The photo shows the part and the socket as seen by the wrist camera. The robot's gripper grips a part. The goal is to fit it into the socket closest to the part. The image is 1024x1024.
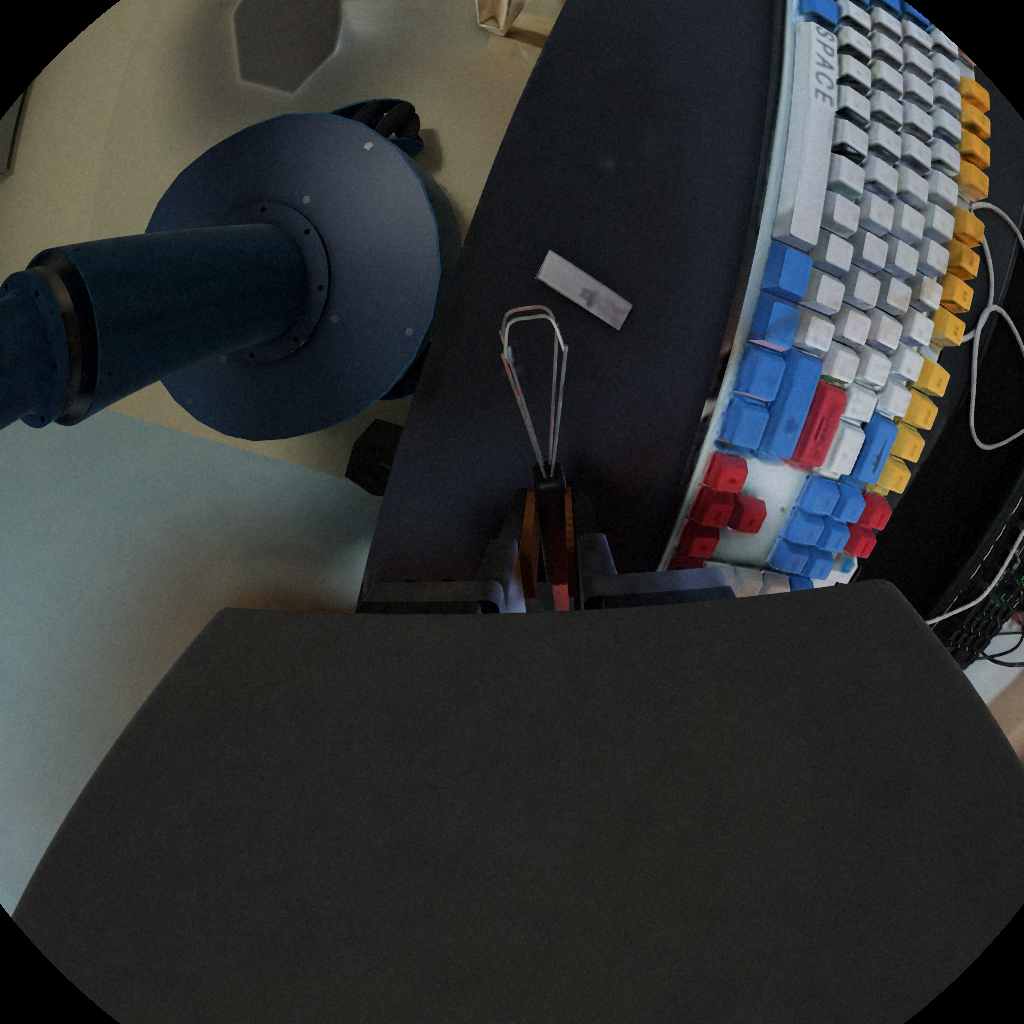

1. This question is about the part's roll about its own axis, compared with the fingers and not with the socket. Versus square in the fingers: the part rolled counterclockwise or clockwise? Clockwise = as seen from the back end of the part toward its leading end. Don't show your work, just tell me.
Counterclockwise
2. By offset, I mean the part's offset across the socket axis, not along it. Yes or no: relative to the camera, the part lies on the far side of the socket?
Yes
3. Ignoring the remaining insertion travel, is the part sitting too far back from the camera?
Yes.
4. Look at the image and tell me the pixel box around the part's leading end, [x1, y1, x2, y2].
[553, 597, 569, 619]
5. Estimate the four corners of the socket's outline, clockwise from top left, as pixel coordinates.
(543, 601), (563, 602), (563, 627), (543, 626)
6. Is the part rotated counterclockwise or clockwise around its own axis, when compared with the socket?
Counterclockwise
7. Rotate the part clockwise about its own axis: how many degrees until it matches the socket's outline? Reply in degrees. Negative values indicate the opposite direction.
+5
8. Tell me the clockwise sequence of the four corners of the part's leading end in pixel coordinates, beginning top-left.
(553, 599), (566, 597), (569, 617), (556, 619)
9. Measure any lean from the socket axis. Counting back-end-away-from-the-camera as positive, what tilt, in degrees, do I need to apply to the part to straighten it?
4 degrees
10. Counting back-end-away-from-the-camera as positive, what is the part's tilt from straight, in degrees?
-4 degrees
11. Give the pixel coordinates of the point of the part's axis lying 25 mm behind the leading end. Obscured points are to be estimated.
(558, 576)
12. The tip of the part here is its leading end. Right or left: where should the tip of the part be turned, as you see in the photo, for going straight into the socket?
left
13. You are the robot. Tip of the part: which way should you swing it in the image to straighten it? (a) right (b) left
b
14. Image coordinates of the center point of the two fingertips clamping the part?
(552, 508)
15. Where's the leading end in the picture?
(561, 608)
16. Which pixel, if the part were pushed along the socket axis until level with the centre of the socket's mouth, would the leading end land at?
(560, 611)
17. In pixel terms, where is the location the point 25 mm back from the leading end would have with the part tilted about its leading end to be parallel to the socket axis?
(571, 575)
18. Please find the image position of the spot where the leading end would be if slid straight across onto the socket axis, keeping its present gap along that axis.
(554, 611)
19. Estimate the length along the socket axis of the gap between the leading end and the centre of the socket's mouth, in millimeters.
2.4
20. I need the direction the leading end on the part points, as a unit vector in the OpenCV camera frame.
[0.14, 0.68, 0.72]
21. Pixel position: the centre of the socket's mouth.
(553, 614)
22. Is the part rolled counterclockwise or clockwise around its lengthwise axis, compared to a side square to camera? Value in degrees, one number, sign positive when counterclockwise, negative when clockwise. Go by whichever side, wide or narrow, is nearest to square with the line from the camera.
+2
